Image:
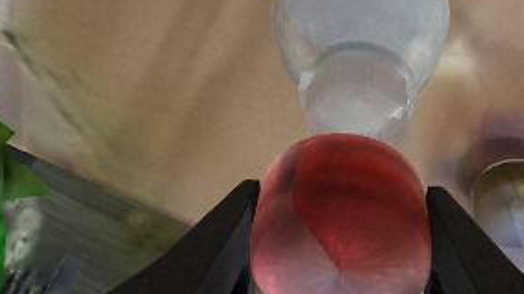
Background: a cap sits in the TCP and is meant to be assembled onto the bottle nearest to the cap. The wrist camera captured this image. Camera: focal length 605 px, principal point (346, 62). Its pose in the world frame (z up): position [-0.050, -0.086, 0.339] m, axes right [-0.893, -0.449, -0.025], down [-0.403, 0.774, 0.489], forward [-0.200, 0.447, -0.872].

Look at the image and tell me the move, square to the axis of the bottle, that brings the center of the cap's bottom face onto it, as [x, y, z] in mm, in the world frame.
[-4.9, 4.3, 0.0]
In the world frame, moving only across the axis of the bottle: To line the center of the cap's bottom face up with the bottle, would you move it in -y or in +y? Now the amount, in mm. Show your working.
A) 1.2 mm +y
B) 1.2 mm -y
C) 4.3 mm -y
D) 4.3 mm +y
Move right ≈ 2.6 mm, along [-0.90, -0.43, 0.00]
Move away from the camera ≈ 6.0 mm, along [-0.43, 0.90, 0.00]
y: 2.6 × -0.43 + 6.0 × 0.9 = 4.3 mm
So: D
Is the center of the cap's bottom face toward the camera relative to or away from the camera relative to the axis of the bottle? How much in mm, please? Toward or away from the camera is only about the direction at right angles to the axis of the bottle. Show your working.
Leading end at (342, 201), bottle at (357, 126)
Gap along the axis ≈ 33.7 mm
Pushed straight on, it lands at (347, 106)
Its miss has a component of 20.2 px toward the camera
Scale that way ≈ 3.39 px/mm
Offset = 20.2 / 3.39 = 6.0 mm
So: toward, 6.0 mm
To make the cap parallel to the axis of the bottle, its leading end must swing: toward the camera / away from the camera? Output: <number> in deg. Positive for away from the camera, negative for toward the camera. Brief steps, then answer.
Leading end at (342, 201)
10 mm back along its center line: (341, 239)
If it were straight, that would be at (341, 240)
The difference has a component of 0.4 px toward the camera
At about 4.06 px/mm, that's 0.4 / 4.06 = 0.1 mm
Its rear end leans asin(0.1 / 10) = 1° that way, so its leading end points away from the camera
So: -1
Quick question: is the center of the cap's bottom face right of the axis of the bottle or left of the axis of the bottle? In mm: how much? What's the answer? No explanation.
left, 2.6 mm
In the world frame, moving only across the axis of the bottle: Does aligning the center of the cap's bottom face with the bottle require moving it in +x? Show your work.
Move right ≈ 2.6 mm, along [-0.90, -0.43, 0.00]
Move away from the camera ≈ 6.0 mm, along [-0.43, 0.90, 0.00]
x: 2.6 × -0.9 + 6.0 × -0.43 = -4.9 mm
So: no
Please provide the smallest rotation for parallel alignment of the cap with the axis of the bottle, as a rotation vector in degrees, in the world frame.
[-1, 0, 0]
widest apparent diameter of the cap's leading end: 166 px
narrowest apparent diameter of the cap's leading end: 128 px
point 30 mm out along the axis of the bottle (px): (355, 212)
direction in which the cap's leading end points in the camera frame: [0.02, -0.48, 0.88]
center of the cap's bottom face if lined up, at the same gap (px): (355, 225)
